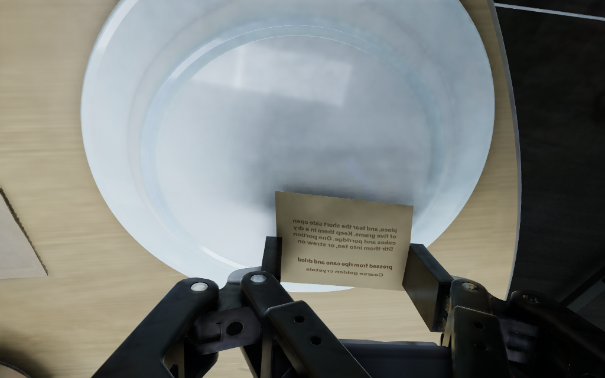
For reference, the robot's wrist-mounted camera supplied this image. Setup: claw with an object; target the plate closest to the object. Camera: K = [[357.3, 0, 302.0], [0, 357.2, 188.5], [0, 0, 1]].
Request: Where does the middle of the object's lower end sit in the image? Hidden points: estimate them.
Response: (340, 242)
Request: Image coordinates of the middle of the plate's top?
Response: (296, 177)
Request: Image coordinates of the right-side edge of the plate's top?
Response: (448, 151)
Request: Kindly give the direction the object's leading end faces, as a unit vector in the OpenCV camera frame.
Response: [-0.01, -0.37, 0.93]
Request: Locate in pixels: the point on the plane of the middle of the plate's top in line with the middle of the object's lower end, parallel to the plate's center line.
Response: (335, 219)
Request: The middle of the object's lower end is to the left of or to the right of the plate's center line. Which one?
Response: Right
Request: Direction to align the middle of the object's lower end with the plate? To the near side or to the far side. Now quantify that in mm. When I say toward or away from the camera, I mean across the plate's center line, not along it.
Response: Near side, 28.2 mm
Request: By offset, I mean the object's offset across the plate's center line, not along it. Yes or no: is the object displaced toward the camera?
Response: No
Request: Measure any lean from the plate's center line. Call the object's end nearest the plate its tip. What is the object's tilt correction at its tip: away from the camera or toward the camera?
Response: The tip needs 13° toward the camera.
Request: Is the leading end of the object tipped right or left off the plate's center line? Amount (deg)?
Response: Right, 1 degree
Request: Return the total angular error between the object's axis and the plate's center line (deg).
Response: 13 degrees
